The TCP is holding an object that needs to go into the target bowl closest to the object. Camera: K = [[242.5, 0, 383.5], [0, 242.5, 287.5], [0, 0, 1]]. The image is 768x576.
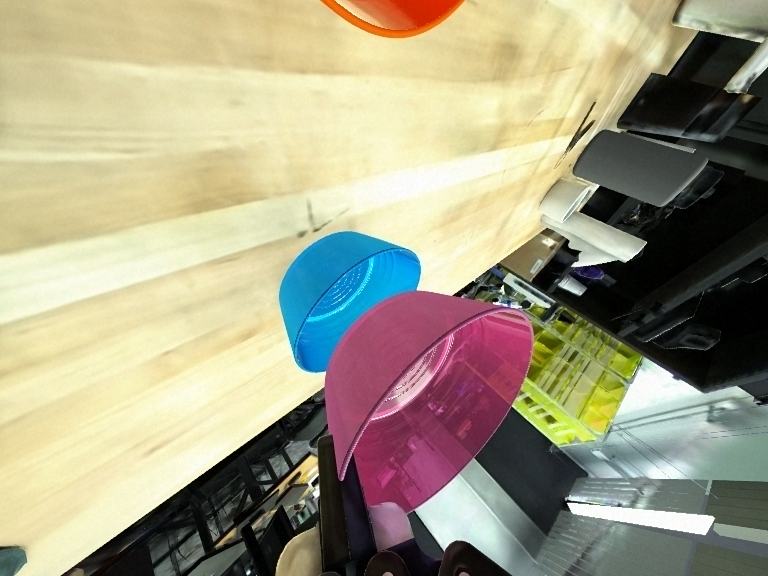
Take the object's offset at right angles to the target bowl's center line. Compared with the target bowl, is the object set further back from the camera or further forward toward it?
Further forward

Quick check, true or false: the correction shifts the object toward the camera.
False

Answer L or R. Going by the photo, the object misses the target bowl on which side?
L

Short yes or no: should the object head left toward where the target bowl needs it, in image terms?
No

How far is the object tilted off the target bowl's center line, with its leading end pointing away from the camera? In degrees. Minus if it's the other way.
22

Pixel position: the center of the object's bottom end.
[396, 358]

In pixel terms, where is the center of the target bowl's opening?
[366, 315]

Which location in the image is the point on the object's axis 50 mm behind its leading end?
[457, 422]

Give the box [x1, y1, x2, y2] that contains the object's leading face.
[324, 289, 451, 420]

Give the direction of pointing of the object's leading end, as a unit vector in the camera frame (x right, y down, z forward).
[-0.53, -0.38, 0.76]

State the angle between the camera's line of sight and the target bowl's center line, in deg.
64°

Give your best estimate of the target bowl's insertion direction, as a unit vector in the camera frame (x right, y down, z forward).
[-0.66, -0.59, 0.46]

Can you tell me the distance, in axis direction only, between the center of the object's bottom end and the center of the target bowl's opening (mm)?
44 mm

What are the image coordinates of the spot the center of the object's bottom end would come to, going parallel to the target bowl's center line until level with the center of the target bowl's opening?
[354, 313]
